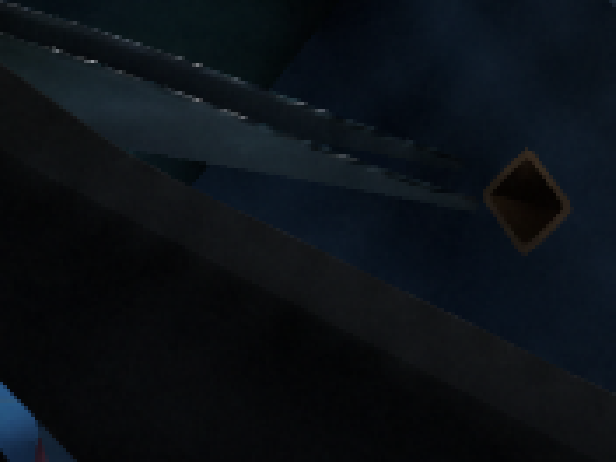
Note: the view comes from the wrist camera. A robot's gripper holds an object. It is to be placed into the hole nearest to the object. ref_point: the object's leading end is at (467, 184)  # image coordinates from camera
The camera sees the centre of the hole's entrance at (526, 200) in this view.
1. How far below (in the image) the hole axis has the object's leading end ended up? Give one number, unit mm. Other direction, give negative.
-0.2
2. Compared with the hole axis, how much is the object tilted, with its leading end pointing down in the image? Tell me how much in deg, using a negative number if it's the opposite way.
1.0
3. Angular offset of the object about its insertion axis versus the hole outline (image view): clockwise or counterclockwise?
clockwise
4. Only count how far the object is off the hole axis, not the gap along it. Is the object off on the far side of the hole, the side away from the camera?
Yes
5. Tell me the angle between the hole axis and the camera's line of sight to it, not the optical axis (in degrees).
37.7°
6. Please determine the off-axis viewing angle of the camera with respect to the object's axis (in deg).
40.2°
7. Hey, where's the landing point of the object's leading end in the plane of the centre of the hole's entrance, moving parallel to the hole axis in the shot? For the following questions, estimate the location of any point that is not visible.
(483, 187)
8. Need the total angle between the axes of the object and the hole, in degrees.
1.0°
